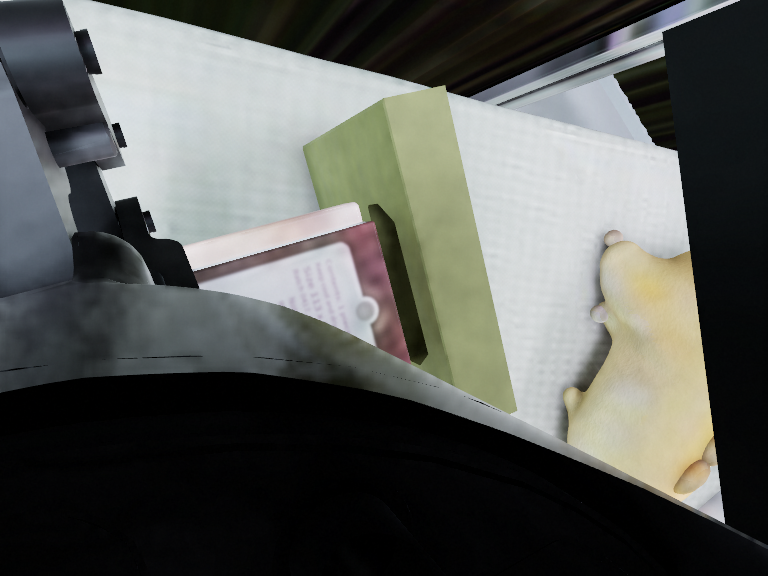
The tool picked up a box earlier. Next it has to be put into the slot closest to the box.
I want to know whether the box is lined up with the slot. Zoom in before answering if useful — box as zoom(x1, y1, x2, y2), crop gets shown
zoom(180, 50, 630, 500)
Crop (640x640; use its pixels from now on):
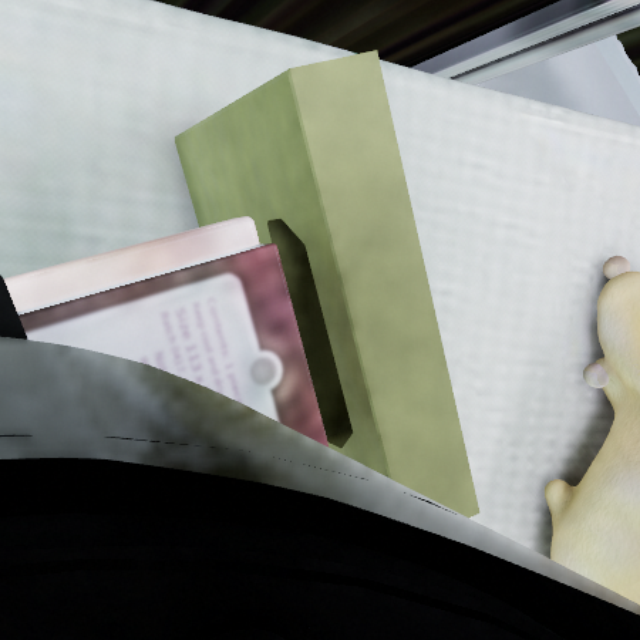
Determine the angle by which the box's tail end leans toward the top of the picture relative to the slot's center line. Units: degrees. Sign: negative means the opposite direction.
0
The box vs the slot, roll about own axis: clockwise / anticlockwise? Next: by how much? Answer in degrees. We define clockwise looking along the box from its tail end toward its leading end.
0°
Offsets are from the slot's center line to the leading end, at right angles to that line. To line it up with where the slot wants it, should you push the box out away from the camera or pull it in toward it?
Push out
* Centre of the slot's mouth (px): [312, 337]
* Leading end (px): [288, 349]
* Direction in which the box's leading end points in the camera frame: [0.87, -0.31, 0.38]
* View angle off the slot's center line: 67°
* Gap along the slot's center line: 17 mm
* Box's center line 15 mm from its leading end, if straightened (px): [233, 369]
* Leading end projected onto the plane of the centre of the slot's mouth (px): [346, 328]
